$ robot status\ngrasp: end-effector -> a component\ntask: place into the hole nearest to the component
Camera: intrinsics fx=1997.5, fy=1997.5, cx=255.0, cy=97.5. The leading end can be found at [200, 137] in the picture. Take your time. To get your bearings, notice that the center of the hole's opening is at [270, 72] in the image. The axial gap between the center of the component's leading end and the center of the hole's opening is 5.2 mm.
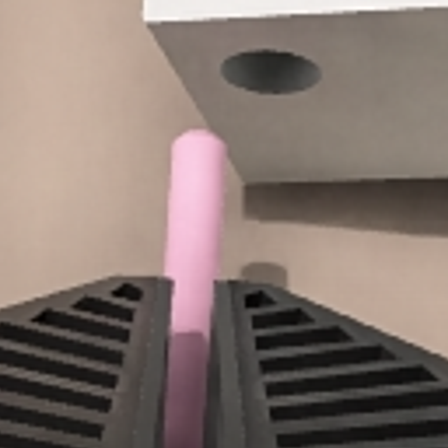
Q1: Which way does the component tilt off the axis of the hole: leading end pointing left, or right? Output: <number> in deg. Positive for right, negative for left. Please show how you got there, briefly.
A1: Leading end at [200, 137]
20 mm back along its center line: [186, 372]
If it were straight, that would be at [182, 372]
The difference has a component of 4.0 px right
At about 12.87 px/mm, that's 4.0 / 12.87 = 0.3 mm
Its rear end leans asin(0.3 / 20) = 1° that way, so its leading end points left
Answer: -1
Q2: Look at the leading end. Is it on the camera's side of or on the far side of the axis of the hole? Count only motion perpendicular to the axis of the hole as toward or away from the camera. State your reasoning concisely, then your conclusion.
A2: Leading end at [200, 137], hole at [270, 72]
Gap along the axis ≈ 5.2 mm
Pushed straight in, it lands at [204, 79]
Its miss has a component of 11.6 px away from the camera
Scale that way ≈ 5.14 px/mm
Offset = 11.6 / 5.14 = 2.3 mm
Answer: far side
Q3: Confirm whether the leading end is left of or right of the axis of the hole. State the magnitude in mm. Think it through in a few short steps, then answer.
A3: Leading end at [200, 137], hole at [270, 72]
Gap along the axis ≈ 5.2 mm
Pushed straight in, it lands at [204, 79]
Its miss has a component of 65.3 px left
Scale that way ≈ 12.12 px/mm
Offset = 65.3 / 12.12 = 5.4 mm
Answer: left, 5.4 mm
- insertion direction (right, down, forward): [0.06, -0.91, 0.41]
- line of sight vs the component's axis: 66 degrees
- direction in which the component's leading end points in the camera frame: [0.04, -0.91, 0.42]
